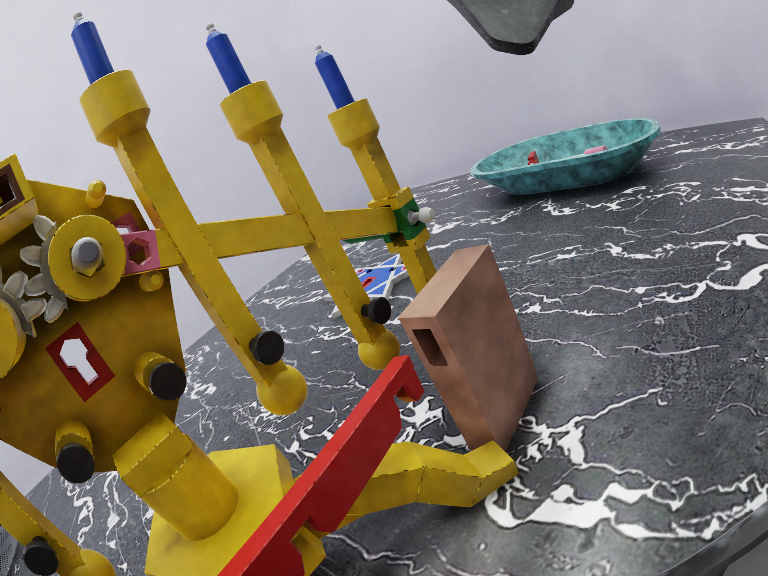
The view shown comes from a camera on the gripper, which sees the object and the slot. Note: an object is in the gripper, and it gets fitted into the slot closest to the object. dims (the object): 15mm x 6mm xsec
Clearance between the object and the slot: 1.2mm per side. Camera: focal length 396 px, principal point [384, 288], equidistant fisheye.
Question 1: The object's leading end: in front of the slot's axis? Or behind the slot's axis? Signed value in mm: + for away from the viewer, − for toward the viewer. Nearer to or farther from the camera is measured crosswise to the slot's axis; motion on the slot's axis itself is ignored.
-3.6
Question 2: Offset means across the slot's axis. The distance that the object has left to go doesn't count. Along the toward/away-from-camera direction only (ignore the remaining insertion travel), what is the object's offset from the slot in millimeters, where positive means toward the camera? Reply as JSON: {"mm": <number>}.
{"mm": 3.6}
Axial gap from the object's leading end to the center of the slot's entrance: 16.0 mm
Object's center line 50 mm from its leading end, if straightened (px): [314, 496]
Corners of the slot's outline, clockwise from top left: [411, 329], [430, 328], [449, 366], [430, 365]
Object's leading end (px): [410, 374]
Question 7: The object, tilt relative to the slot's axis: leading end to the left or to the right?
Left
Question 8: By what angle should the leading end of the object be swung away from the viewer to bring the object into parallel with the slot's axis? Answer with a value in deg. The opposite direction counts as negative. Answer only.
-13
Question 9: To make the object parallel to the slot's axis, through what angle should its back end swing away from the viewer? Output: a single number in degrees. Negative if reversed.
13
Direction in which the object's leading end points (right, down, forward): [0.44, -0.43, 0.79]
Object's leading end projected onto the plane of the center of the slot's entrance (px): [433, 342]
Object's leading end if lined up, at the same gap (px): [407, 379]
